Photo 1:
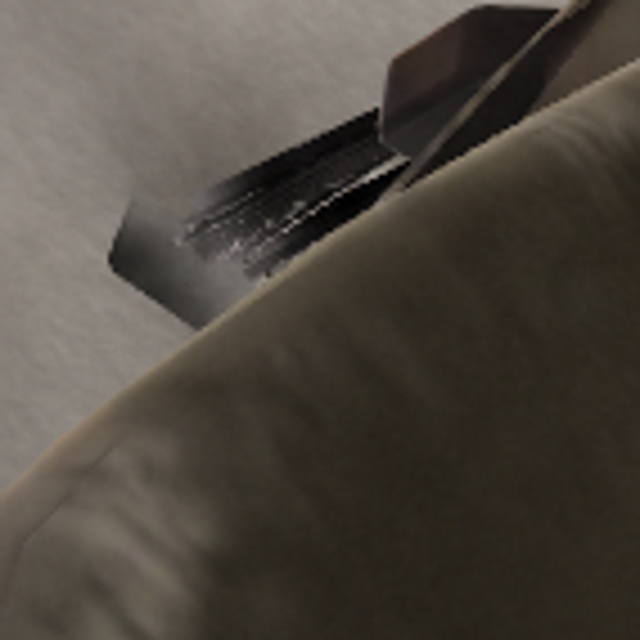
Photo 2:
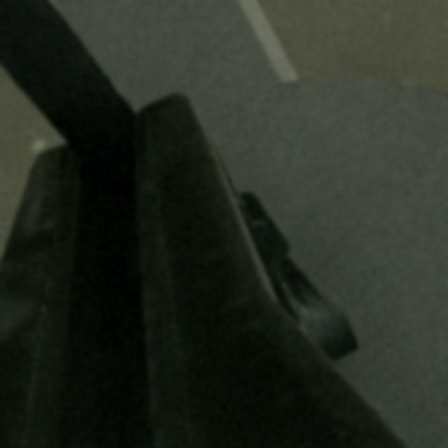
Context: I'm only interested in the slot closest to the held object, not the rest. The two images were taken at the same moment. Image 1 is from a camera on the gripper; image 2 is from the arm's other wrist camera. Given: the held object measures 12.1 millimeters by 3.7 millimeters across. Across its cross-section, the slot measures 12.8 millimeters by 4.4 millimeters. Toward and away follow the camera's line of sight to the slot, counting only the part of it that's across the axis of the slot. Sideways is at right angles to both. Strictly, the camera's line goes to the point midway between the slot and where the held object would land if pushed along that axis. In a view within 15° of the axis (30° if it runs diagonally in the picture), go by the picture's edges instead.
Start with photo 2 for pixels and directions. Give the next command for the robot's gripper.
Turn the held object 10° clockwise, as seen from its tail end. Then slide it straight in.
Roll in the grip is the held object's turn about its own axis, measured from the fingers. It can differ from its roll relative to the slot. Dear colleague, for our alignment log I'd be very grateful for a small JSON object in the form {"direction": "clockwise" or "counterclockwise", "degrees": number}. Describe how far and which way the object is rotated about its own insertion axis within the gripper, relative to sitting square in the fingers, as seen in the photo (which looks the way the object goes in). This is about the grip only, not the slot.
{"direction": "counterclockwise", "degrees": 17}
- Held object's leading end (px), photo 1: (290, 288)
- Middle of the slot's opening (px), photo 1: (242, 311)
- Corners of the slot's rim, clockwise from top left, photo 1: (135, 184), (374, 353), (348, 437), (103, 267)
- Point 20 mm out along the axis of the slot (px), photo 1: (563, 122)
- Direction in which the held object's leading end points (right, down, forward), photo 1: [-0.61, 0.41, 0.67]
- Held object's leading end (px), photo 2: (276, 344)
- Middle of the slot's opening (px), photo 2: (285, 360)
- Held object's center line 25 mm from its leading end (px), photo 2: (170, 211)
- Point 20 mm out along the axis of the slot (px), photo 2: (203, 257)
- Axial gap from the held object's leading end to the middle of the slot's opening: 3 mm
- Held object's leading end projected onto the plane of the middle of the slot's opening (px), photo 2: (287, 358)
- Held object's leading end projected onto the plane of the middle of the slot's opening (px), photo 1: (248, 313)
